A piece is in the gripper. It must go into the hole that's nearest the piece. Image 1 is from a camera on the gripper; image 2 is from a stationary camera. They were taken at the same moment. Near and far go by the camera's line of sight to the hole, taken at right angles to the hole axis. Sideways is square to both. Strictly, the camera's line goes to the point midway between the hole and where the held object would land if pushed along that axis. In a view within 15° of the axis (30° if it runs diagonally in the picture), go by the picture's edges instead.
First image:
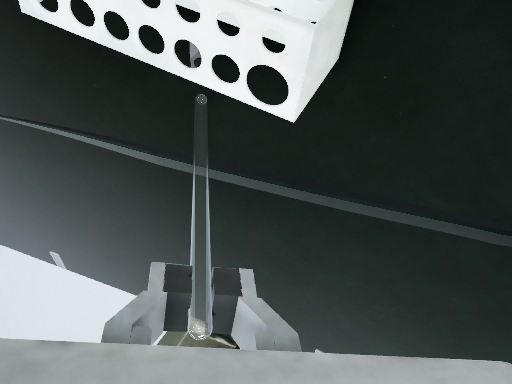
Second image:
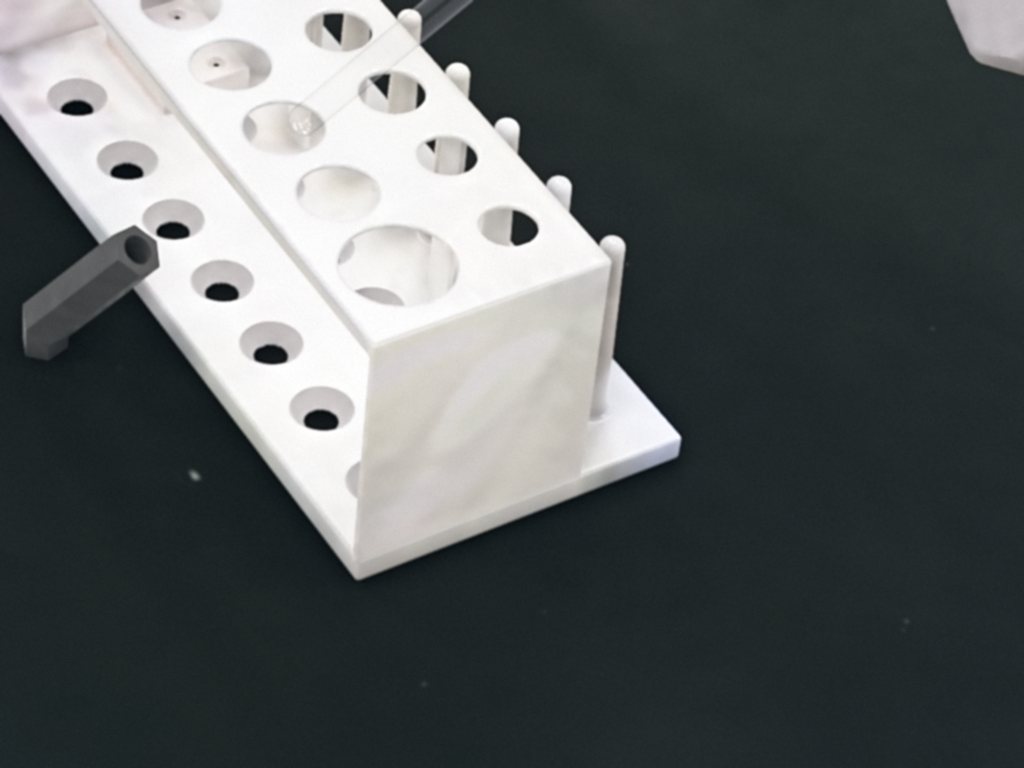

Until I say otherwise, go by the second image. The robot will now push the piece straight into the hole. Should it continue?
Yes. It's lined up and straight, so push it straight in.
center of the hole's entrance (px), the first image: [199, 62]
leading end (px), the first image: [200, 98]
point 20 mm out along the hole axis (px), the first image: [199, 71]
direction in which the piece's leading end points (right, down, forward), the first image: [-0.09, -0.53, 0.84]
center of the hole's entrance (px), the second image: [137, 249]
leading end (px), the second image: [296, 126]
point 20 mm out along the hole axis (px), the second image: [178, 219]
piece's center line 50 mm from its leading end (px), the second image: [406, 34]
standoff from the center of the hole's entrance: 75.8 mm
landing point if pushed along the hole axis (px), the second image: [137, 248]
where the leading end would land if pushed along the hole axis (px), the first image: [198, 62]
